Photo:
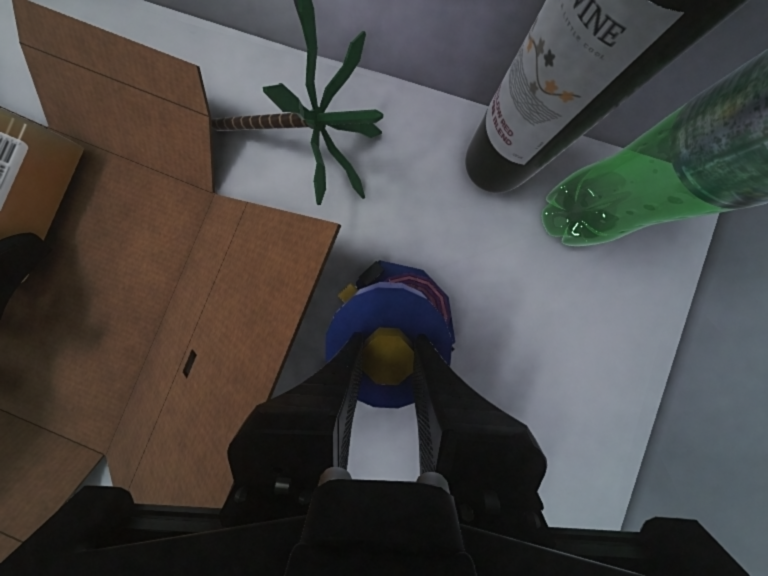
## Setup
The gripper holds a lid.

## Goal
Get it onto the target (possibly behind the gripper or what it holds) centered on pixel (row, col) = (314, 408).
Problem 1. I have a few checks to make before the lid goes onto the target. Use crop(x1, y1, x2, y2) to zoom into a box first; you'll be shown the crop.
crop(270, 250, 460, 440)
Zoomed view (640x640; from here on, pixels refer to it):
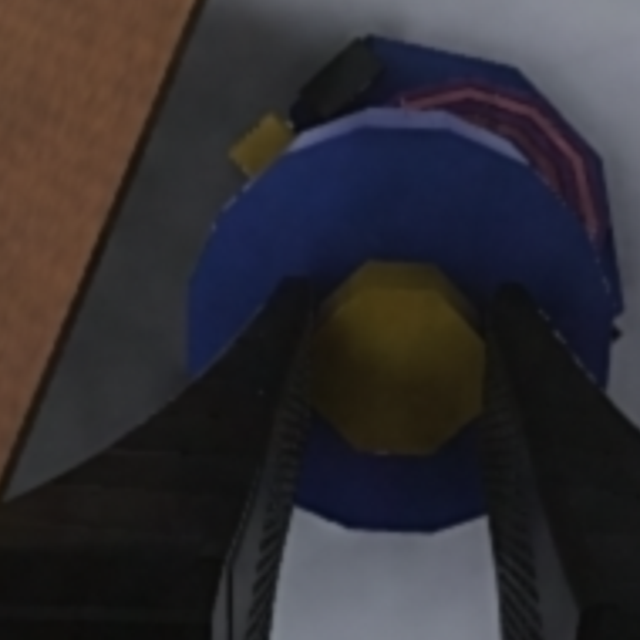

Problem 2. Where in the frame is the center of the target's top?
(465, 218)

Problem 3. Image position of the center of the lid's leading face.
(399, 284)

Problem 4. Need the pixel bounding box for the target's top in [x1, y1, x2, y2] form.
[324, 77, 607, 360]

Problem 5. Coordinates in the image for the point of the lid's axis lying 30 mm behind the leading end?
(397, 346)

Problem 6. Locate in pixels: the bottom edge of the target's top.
(465, 362)

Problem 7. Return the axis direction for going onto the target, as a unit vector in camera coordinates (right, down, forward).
[0.02, 0.02, 1.00]

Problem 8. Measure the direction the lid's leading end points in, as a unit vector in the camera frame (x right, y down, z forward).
[0.03, -0.14, 0.99]

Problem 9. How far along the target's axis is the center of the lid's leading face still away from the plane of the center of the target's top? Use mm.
Unclear when looking along the axis: about 1 to 19 mm. A side view would settle it.

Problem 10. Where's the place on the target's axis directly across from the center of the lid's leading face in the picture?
(471, 226)

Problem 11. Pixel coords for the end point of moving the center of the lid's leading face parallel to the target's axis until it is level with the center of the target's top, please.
(399, 271)

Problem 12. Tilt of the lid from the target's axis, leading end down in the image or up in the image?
up

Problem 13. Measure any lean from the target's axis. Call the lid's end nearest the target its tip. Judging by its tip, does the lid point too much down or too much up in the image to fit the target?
up

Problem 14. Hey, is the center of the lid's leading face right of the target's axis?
no

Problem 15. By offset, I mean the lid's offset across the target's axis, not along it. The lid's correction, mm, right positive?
14.5 mm

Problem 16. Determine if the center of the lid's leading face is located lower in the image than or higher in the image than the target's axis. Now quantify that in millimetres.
lower, 11.6 mm

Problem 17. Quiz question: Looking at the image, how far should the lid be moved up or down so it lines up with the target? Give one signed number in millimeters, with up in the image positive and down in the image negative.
+11.6 mm

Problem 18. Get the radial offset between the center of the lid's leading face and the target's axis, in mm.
18.6 mm
